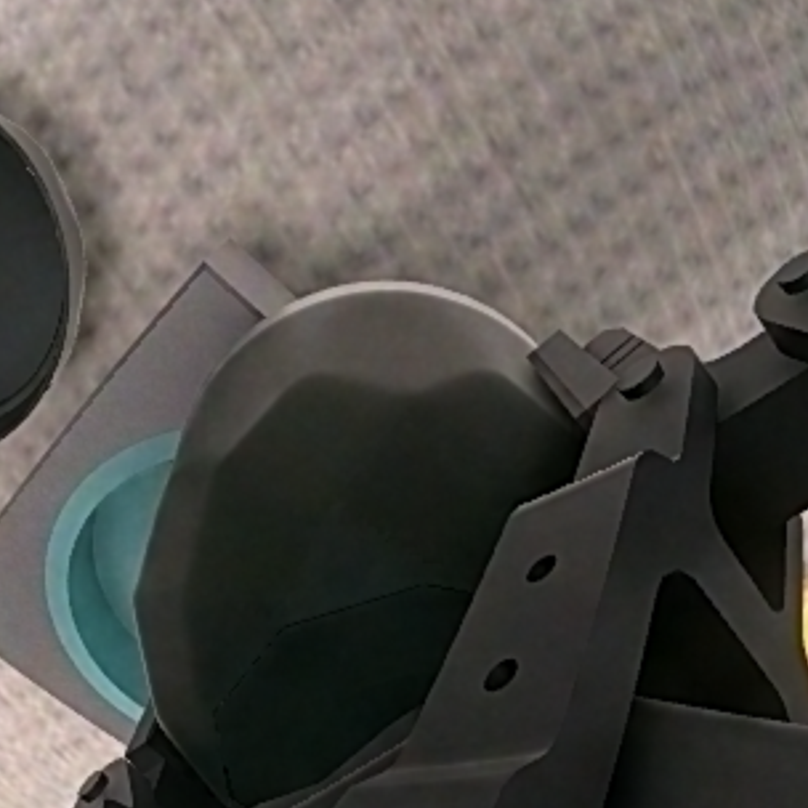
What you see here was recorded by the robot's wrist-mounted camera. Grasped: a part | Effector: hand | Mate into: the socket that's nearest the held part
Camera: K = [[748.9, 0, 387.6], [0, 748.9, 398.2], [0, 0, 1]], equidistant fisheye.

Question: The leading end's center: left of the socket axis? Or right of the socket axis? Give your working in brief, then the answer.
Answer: Leading end at (384, 484), socket at (241, 618)
Gap along the axis ≈ 3.8 mm
Pushed straight in, it lands at (383, 475)
Its miss has a component of 128.5 px right
Scale that way ≈ 4.99 px/mm
Offset = 128.5 / 4.99 = 25.8 mm
Final answer: Right
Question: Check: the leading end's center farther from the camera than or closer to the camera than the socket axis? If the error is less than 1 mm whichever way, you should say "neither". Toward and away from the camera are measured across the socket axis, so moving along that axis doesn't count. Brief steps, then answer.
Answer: Leading end at (384, 484), socket at (241, 618)
Gap along the axis ≈ 3.8 mm
Pushed straight in, it lands at (383, 475)
Its miss has a component of 156.7 px closer to the camera
Scale that way ≈ 4.2 px/mm
Offset = 156.7 / 4.2 = 37.3 mm
Final answer: Closer
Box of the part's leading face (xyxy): [180, 281, 582, 643]
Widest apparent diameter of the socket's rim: 360 px
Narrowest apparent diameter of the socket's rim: 286 px
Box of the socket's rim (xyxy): [67, 451, 424, 743]
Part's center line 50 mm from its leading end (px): (407, 663)
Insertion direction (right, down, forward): [-0.04, -0.35, 0.94]
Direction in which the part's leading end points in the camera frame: [-0.06, -0.36, 0.93]
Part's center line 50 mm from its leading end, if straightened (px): (400, 659)
